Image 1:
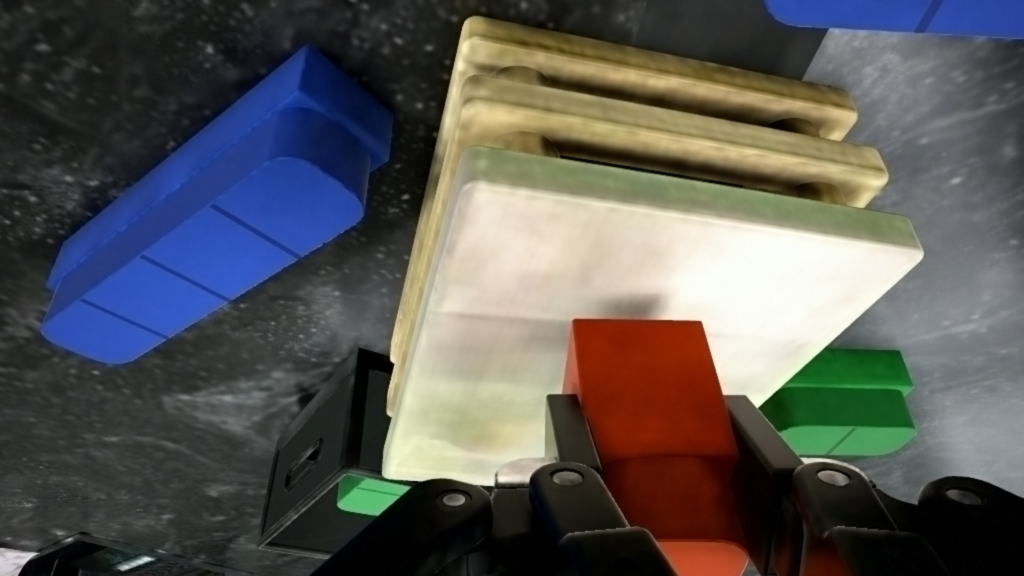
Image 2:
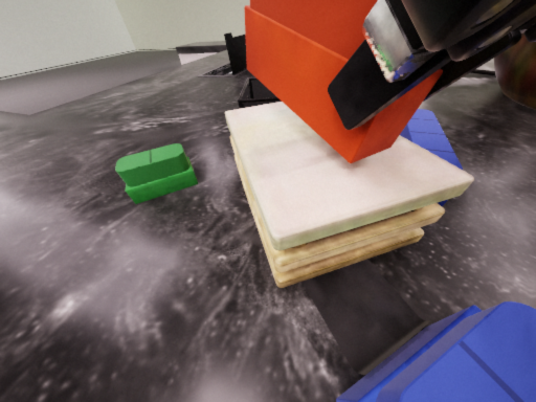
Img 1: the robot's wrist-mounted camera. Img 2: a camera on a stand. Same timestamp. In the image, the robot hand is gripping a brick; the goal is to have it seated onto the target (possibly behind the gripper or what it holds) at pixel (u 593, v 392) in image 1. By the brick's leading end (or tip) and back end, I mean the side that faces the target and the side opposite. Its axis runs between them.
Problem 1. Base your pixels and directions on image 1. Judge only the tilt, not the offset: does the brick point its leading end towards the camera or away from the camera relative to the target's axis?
Away
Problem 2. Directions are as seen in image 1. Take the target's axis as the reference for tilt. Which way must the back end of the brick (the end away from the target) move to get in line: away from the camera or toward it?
Away from the camera
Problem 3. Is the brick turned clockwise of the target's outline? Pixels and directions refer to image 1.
No.
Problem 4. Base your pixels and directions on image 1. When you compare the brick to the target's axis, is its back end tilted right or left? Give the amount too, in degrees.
1 deg right
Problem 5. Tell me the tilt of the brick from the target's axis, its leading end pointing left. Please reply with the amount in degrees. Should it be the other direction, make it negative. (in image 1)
1
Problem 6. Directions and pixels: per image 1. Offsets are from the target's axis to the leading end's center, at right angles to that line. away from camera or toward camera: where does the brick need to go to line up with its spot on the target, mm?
toward camera, 8 mm
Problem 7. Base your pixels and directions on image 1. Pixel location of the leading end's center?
(603, 471)
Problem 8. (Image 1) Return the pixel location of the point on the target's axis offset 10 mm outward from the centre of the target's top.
(596, 422)
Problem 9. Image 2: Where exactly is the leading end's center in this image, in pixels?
(304, 100)
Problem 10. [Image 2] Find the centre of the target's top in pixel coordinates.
(310, 133)
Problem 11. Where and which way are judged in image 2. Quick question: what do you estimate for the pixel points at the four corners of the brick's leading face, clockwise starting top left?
(246, 69), (278, 64), (391, 147), (350, 164)
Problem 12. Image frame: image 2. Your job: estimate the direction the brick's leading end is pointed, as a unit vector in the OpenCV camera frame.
[-0.04, 0.58, 0.81]
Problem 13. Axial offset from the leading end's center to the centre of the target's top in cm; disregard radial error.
2.2 cm
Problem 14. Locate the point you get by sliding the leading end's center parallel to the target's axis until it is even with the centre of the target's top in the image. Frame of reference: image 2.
(302, 130)
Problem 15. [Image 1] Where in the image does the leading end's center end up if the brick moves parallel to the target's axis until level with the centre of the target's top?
(596, 403)
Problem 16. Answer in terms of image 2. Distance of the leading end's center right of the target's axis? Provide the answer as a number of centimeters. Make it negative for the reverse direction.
-0.6
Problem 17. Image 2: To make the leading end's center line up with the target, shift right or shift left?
Right
